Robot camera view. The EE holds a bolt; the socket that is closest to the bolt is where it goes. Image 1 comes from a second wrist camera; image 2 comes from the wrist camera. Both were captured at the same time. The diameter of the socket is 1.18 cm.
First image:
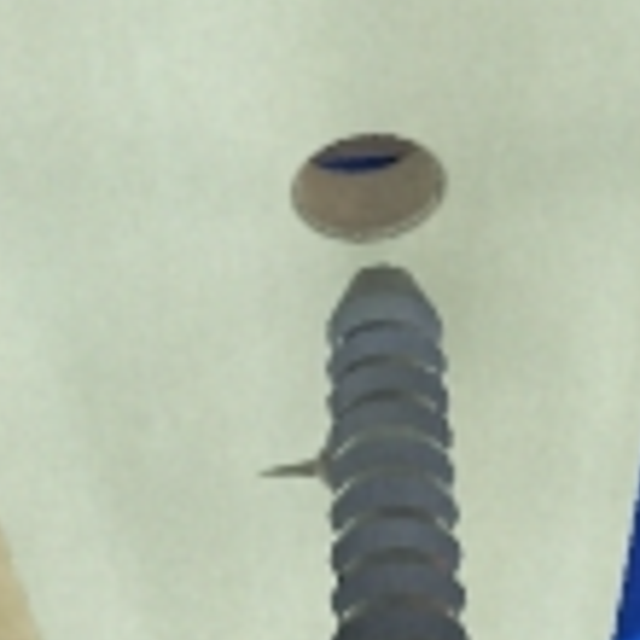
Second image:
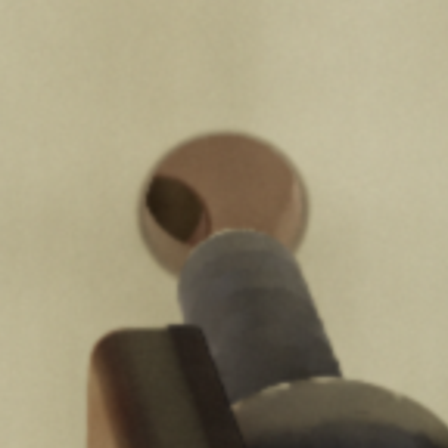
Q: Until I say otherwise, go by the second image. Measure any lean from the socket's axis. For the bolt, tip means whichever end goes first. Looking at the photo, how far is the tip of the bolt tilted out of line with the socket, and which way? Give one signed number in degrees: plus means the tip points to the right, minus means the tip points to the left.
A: -3°
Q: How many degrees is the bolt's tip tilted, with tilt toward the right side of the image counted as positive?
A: -3°
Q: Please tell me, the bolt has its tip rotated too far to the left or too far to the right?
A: Too far to the left.
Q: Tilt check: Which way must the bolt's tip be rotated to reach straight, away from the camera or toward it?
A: The tip must be rotated 3° away from the camera.
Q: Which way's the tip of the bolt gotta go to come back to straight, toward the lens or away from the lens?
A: Away
